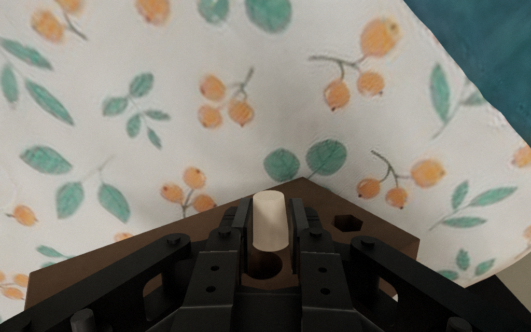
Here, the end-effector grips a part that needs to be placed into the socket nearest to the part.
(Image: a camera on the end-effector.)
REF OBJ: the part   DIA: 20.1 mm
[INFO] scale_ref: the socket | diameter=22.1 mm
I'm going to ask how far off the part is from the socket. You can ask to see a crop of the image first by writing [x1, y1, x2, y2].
[190, 180, 340, 330]
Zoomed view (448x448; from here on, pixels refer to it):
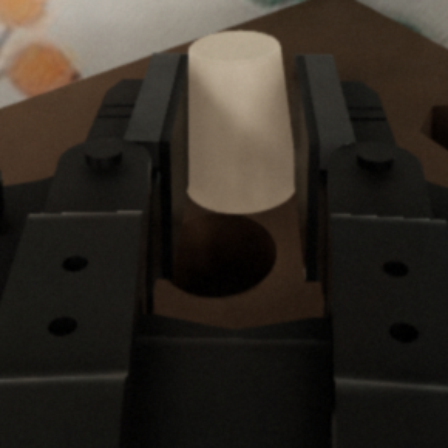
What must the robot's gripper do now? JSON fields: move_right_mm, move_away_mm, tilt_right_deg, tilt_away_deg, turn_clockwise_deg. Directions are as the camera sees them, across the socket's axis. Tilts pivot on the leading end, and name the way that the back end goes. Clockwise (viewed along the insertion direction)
{"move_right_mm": -5.2, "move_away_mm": 0.1, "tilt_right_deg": 0, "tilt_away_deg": -9, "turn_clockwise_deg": 0}
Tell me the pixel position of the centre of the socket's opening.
(217, 252)
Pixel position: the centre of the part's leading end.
(242, 185)
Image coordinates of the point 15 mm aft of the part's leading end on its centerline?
(237, 108)
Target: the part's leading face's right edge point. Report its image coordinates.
(297, 181)
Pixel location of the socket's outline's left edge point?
(158, 256)
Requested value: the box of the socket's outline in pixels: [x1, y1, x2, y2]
[158, 213, 276, 297]
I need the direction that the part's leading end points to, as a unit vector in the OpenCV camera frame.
[0.05, 0.97, 0.26]
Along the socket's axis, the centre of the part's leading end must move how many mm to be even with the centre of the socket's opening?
15 mm
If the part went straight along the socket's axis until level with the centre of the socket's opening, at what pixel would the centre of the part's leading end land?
(245, 251)
